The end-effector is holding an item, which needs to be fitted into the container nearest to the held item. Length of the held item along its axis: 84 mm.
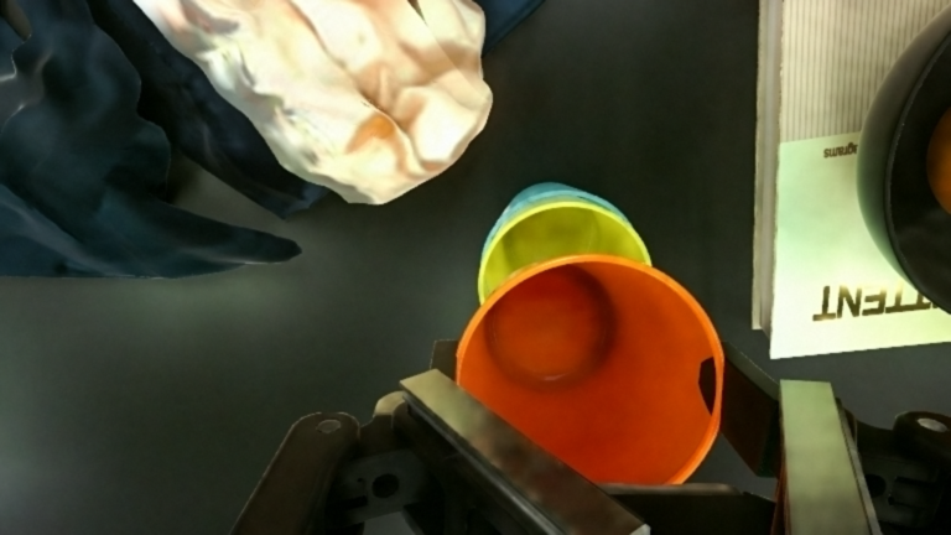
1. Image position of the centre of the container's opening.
(564, 287)

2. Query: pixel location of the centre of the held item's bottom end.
(548, 324)

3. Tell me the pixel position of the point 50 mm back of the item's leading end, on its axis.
(568, 357)

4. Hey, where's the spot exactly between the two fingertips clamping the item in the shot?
(574, 358)

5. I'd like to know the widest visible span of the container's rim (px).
166 px

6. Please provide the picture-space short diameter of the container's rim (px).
152 px

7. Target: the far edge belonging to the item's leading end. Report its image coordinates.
(563, 380)

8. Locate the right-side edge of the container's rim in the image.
(648, 268)

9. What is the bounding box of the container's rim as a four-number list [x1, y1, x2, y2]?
[483, 207, 647, 360]

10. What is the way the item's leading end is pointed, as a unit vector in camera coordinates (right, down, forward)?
[0.00, -0.12, 0.99]

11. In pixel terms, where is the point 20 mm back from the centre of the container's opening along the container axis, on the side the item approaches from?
(570, 305)

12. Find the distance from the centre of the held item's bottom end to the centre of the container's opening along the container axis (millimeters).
10.6 mm

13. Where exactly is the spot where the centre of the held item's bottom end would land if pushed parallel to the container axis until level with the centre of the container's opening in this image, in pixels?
(546, 314)

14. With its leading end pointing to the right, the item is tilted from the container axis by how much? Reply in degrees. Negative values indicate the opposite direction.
-6

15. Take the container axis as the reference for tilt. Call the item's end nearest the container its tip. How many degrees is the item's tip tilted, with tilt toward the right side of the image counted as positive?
-6°

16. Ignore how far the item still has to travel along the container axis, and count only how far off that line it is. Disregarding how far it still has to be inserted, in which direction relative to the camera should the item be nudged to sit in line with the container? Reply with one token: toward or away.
toward

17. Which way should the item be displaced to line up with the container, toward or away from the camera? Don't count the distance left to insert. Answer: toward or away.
toward

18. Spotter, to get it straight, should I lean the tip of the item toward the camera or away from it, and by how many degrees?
Toward the camera, 11°

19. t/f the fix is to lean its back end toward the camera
false

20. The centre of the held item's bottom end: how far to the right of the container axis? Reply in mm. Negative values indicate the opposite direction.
-10.8
